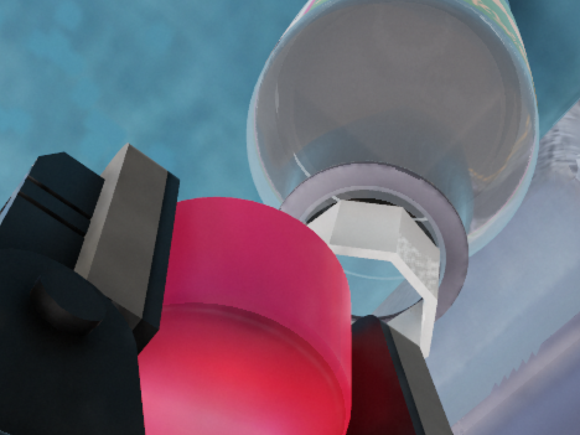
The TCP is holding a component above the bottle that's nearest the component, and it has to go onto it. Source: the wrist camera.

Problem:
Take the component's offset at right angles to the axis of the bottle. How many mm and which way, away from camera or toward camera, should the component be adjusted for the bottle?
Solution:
10.4 mm away from the camera.
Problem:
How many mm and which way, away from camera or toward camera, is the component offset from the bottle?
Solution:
10.4 mm toward the camera.
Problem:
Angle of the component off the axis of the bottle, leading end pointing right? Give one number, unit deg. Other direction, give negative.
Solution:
-8
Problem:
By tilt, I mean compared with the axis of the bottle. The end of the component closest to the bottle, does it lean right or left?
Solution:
It leans left.
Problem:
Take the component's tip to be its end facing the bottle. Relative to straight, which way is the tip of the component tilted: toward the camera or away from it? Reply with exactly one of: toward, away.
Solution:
toward
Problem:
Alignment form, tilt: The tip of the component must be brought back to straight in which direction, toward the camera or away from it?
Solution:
The tip must be brought back 6° away from the camera.
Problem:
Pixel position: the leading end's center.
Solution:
(225, 304)
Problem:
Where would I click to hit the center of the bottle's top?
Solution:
(354, 318)
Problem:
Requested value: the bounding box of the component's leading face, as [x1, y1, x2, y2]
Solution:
[101, 196, 351, 397]
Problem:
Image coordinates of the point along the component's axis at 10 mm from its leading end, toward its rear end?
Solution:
(216, 359)
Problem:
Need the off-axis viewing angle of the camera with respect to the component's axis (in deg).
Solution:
38
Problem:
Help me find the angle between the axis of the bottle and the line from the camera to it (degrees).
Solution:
31
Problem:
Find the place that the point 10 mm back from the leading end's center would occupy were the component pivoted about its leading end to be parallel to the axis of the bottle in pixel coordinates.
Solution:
(206, 349)
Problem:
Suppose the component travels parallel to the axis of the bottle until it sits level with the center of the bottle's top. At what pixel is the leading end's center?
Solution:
(261, 223)
